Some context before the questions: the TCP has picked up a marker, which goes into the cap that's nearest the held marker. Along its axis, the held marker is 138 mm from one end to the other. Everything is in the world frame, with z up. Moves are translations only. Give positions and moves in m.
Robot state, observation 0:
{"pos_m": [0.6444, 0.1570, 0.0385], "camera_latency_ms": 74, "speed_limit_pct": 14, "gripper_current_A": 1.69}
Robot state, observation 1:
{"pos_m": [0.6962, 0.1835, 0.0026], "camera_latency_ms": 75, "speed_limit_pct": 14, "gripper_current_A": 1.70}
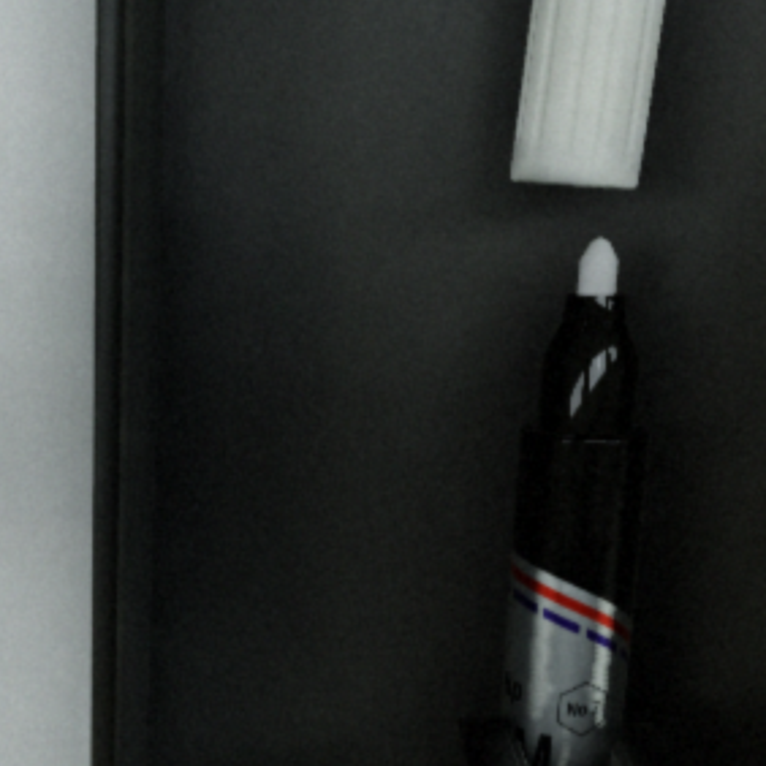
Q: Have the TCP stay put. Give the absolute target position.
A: [0.6962, 0.1835, 0.0026]

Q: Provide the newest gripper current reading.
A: 1.70 A

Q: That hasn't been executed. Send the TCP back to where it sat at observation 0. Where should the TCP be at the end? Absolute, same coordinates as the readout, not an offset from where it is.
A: [0.6444, 0.1570, 0.0385]
